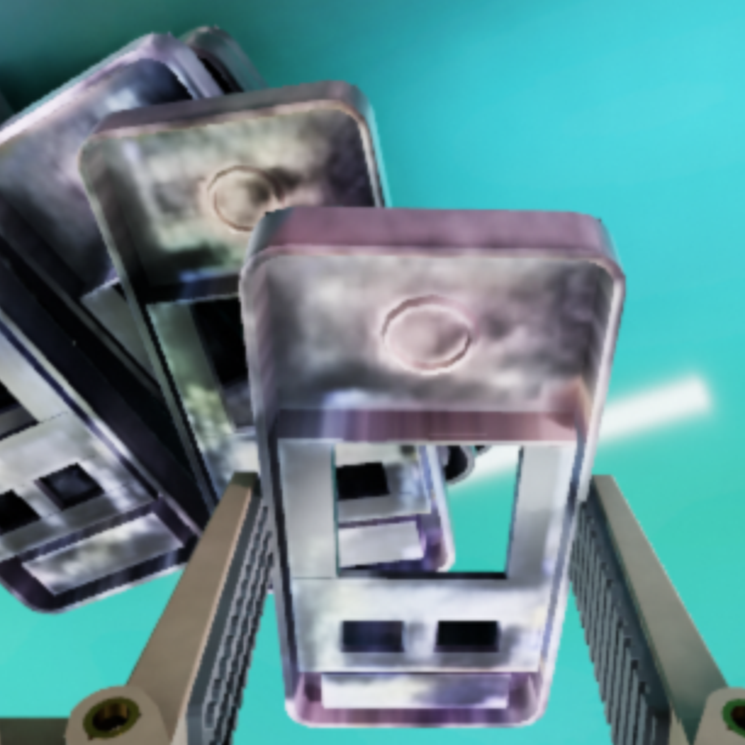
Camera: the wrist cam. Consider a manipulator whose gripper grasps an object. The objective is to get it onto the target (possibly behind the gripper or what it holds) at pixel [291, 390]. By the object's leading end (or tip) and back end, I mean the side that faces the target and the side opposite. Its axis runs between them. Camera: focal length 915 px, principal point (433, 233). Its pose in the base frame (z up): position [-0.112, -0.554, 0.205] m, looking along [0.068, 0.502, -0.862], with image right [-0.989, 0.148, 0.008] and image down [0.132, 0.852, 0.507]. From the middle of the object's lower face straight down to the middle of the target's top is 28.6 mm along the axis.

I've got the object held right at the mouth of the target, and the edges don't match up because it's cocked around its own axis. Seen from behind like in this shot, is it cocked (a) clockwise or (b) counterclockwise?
a

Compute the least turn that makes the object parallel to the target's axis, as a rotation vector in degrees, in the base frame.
[4, 0, 0]

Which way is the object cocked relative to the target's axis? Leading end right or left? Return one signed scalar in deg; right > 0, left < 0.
-1

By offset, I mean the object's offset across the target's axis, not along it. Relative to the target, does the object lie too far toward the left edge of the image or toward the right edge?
It lies too far toward the right edge.

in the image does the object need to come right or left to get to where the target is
left

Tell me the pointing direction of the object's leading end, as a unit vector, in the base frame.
[0.00, -0.07, -1.00]

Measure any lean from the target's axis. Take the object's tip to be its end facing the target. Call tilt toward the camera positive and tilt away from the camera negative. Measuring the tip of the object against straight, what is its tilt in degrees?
+4°

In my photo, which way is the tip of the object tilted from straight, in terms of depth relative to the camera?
Toward the camera

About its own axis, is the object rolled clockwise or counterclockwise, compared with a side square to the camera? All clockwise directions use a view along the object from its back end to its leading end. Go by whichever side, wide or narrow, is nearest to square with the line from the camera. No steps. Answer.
clockwise

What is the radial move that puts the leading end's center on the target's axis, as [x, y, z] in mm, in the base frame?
[28.3, -4.4, 0.0]

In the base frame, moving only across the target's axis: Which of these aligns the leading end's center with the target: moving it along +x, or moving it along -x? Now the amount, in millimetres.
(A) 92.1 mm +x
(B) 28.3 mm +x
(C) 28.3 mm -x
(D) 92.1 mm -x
B
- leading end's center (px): (423, 489)
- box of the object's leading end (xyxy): [249, 199, 617, 675]
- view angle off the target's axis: 41°
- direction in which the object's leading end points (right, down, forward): [-0.02, -0.57, 0.82]
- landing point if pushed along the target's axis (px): (423, 390)
